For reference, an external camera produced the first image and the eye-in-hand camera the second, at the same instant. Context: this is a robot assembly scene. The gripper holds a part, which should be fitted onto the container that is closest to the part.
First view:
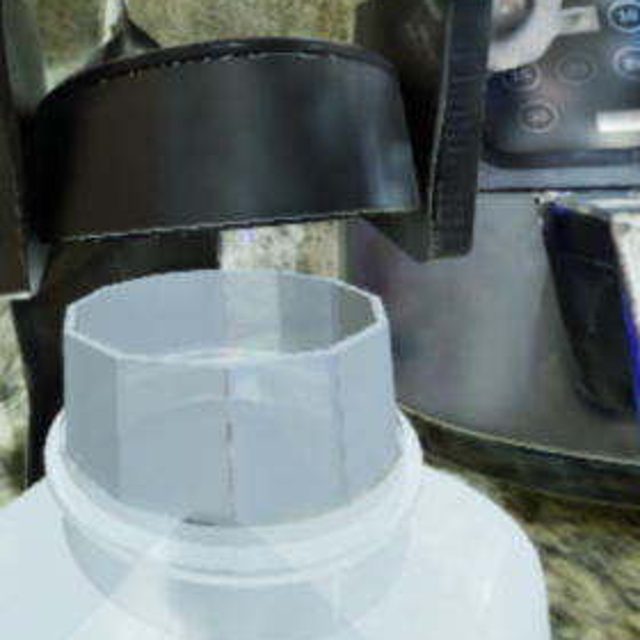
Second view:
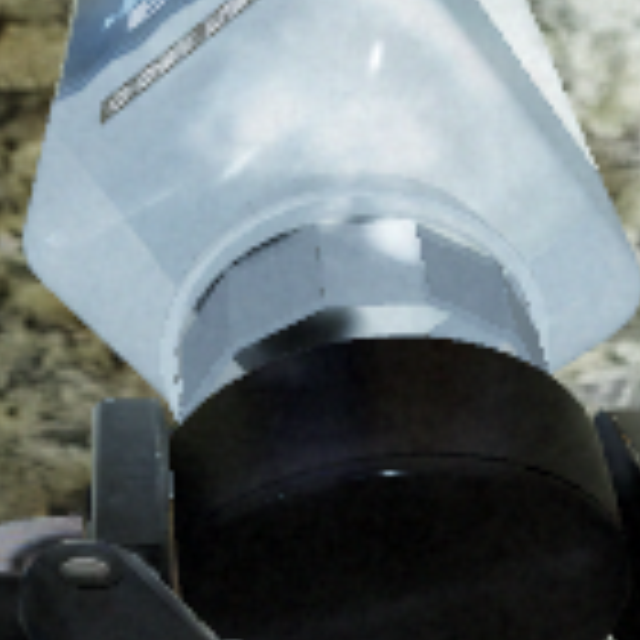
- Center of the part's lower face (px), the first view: [223, 228]
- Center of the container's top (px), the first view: [219, 301]
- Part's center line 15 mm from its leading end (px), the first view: [213, 134]
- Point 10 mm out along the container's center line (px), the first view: [216, 238]
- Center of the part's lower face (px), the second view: [379, 491]
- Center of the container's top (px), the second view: [370, 448]
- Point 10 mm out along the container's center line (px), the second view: [376, 503]
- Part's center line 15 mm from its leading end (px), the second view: [391, 596]
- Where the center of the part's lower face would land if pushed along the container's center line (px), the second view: [371, 426]
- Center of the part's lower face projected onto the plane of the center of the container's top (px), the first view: [227, 308]

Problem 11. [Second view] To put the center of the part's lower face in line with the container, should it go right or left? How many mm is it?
Left, 0.5 mm

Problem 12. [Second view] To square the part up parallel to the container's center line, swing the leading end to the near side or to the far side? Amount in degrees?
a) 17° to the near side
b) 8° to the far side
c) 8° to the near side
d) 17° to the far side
b

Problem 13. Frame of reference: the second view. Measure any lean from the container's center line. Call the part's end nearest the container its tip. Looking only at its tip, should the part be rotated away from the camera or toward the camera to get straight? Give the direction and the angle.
Away from the camera, 8°

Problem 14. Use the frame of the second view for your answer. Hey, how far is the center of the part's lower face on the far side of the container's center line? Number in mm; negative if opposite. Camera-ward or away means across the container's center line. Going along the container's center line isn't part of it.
-3.8

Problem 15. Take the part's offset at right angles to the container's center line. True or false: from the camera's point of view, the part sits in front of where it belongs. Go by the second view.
True

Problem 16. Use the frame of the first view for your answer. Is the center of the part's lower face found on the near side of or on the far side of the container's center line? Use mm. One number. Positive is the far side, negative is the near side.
-3.7

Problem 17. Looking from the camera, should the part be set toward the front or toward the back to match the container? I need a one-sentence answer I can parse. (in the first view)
It should be set toward the back.
